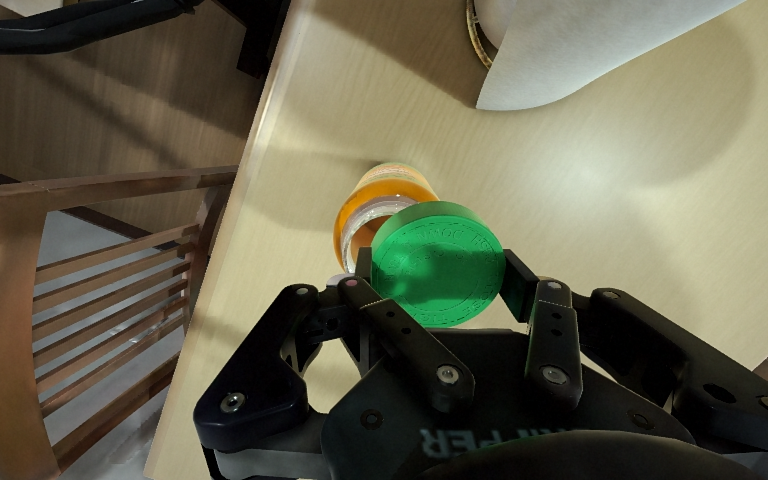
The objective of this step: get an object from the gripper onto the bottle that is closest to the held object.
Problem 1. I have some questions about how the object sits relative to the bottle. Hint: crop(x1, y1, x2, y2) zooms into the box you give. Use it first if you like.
crop(230, 80, 560, 410)
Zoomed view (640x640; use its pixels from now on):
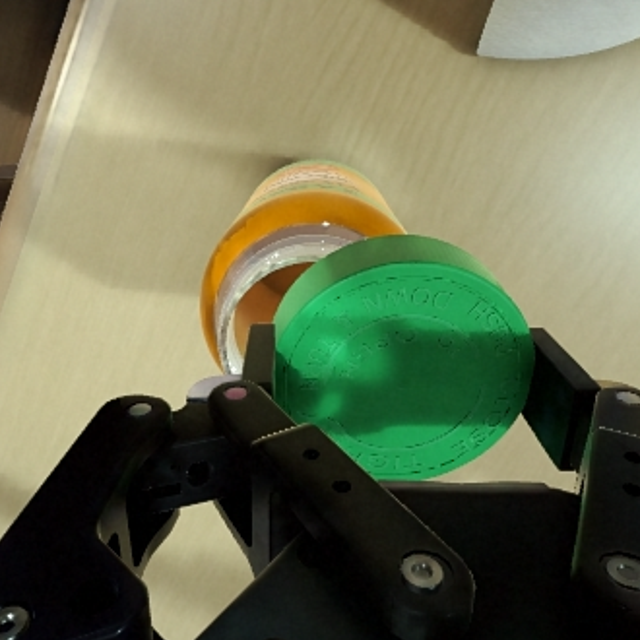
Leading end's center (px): (390, 349)
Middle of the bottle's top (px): (315, 349)
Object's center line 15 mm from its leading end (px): (399, 378)
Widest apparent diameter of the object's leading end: 246 px
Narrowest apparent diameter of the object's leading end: 206 px
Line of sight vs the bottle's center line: 22.8 degrees
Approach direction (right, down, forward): [0.02, -0.32, 0.95]
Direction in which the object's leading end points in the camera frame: [-0.03, -0.46, 0.89]
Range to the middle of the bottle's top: 18.5 cm
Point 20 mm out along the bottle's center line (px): (315, 376)
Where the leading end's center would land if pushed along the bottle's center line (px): (383, 328)
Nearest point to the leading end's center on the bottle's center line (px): (315, 371)
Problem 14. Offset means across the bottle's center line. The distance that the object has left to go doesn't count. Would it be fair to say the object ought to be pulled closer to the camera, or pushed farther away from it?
pushed
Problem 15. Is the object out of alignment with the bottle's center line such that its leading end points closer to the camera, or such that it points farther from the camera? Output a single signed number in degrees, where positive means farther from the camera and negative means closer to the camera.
-8.9
